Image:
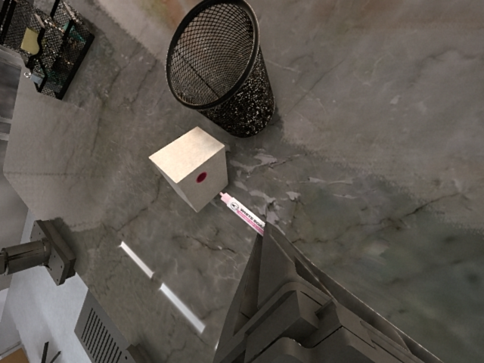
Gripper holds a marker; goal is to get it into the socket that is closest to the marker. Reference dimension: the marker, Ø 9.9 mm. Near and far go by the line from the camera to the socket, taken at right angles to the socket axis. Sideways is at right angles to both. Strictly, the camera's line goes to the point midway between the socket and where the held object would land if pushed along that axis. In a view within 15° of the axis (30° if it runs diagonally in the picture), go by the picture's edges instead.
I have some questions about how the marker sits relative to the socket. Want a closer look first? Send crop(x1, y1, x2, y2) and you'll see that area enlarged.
crop(170, 140, 270, 240)
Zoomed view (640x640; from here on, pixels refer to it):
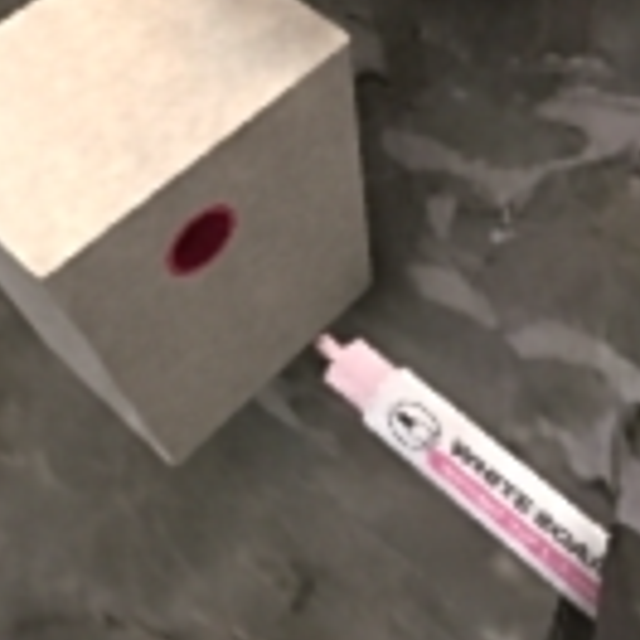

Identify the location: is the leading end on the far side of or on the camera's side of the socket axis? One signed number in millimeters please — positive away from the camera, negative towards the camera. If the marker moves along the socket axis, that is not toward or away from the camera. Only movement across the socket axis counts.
+1.7

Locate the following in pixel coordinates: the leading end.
[316, 336]

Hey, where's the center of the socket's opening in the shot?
[202, 240]

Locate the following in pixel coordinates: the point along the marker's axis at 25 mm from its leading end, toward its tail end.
[438, 439]

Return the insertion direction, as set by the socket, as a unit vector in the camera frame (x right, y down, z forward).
[-0.76, -0.58, 0.31]

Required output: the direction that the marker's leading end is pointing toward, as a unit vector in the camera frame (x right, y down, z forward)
[-0.76, -0.58, 0.29]

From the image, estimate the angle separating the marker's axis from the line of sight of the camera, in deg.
69

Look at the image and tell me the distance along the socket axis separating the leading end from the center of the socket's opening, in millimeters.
25.2

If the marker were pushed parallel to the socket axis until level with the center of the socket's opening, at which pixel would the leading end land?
[206, 243]
